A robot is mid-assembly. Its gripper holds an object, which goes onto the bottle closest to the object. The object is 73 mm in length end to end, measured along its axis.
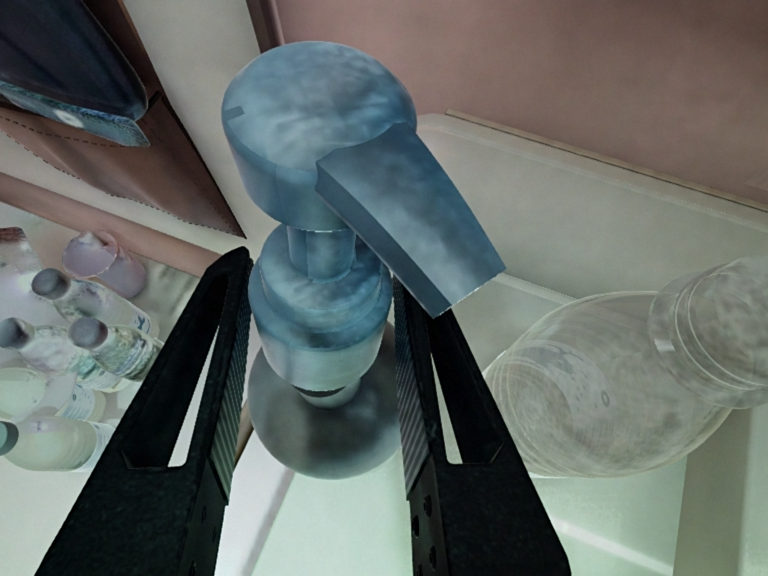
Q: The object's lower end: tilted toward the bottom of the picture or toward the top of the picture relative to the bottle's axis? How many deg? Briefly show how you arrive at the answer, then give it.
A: Lower end at (322, 335)
50 mm back along its center line: (322, 206)
If it were straight, that would be at (282, 242)
The difference has a component of 39.2 px toward the top of the picture
At about 5.65 px/mm, that's 39.2 / 5.65 = 6.9 mm
Its top leans asin(6.9 / 50) = 8° that way, so its lower end points toward the bottom of the picture
Answer: 8° down

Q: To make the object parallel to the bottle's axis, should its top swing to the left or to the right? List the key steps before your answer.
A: Lower end at (322, 335)
50 mm back along its center line: (322, 206)
If it were straight, that would be at (282, 242)
The difference has a component of 35.6 px to the right
At about 6.45 px/mm, that's 35.6 / 6.45 = 5.5 mm
Its top leans asin(5.5 / 50) = 6° that way, so its lower end points to the left
Answer: Left

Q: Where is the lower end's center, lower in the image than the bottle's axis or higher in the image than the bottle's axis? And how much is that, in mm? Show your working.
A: Lower end at (322, 335), bottle at (321, 360)
Gap along the axis ≈ 35.4 mm
Pushed straight on, it lands at (335, 365)
Its miss has a component of 4.5 px toward the bottom of the picture
Scale that way ≈ 3.04 px/mm
Offset = 4.5 / 3.04 = 1.5 mm
Answer: 1.5 mm lower

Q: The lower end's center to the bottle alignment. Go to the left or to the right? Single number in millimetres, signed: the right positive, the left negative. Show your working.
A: Lower end at (322, 335), bottle at (321, 360)
Gap along the axis ≈ 35.4 mm
Pushed straight on, it lands at (335, 365)
Its miss has a component of 14.2 px to the right
Scale that way ≈ 3.07 px/mm
Offset = 14.2 / 3.07 = 4.6 mm
Answer: -4.6

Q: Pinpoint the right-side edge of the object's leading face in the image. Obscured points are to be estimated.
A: (380, 337)

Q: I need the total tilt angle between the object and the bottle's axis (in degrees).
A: 10
